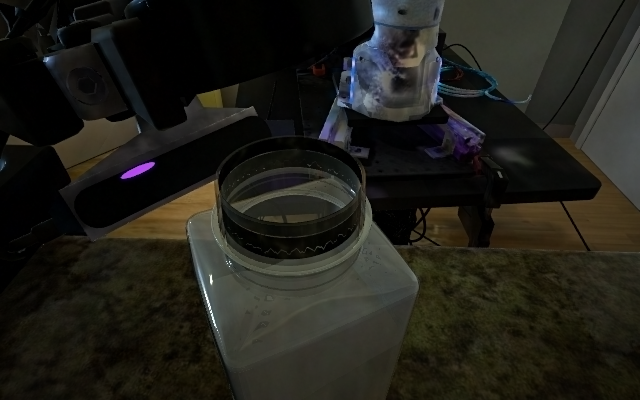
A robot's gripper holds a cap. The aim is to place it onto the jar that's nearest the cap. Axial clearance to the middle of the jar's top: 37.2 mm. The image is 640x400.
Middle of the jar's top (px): [290, 173]
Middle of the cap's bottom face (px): [269, 56]
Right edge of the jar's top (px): [365, 169]
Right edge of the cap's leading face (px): [371, 21]
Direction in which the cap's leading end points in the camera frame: [0.29, 0.83, 0.48]
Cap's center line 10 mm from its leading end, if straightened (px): [266, 14]
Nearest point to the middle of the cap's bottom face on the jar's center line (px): [285, 56]
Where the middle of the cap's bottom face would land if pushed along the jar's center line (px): [278, 174]
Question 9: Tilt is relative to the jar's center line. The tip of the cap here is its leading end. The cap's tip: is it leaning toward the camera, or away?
toward
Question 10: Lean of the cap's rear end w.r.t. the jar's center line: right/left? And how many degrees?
Left, 16°
